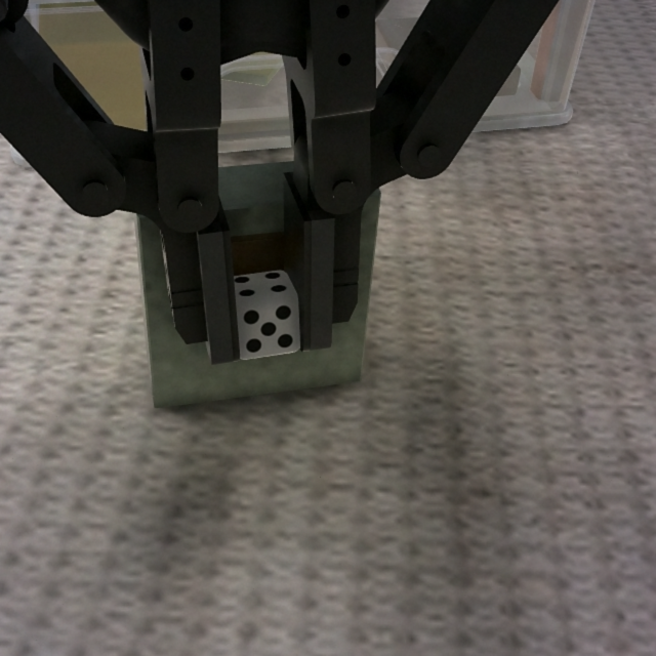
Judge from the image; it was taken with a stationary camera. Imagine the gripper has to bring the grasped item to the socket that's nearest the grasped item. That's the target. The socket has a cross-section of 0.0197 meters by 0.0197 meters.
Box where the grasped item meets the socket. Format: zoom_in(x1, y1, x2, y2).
zoom_in(160, 180, 370, 390)
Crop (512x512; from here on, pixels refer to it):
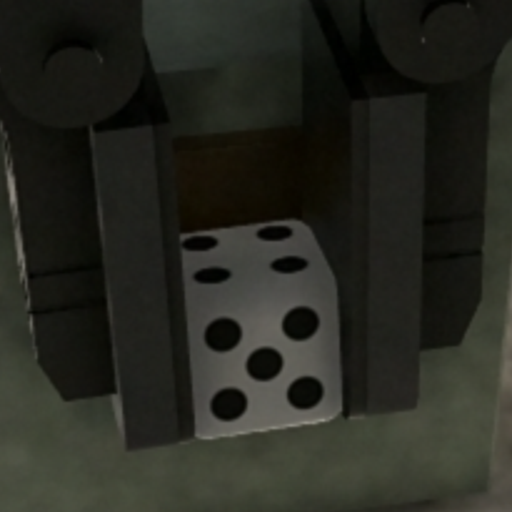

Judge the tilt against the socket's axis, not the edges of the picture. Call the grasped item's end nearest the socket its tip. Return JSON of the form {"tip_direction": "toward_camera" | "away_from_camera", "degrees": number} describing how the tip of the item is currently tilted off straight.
{"tip_direction": "away_from_camera", "degrees": 14}

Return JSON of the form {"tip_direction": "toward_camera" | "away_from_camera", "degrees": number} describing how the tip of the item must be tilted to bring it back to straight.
{"tip_direction": "toward_camera", "degrees": 14}

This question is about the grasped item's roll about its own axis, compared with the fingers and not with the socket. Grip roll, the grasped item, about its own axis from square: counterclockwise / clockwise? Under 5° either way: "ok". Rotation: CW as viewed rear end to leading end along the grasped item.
ok

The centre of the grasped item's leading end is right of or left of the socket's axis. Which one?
left

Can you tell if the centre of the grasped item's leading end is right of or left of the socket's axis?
left

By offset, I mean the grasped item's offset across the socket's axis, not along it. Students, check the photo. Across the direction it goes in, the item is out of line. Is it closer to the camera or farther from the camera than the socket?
Farther

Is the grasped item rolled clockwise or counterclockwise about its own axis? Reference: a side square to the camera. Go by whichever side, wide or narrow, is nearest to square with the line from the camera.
clockwise

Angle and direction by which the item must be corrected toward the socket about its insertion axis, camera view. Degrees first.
2° clockwise

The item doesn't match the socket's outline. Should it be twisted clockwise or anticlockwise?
clockwise
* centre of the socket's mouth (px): (227, 225)
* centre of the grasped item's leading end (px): (235, 293)
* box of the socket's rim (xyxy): [128, 136, 326, 311]
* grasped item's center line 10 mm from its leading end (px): (253, 337)
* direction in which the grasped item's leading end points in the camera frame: [-0.23, -0.45, 0.86]
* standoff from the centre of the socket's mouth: 5 mm
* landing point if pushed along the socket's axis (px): (226, 259)
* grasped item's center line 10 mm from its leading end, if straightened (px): (254, 358)
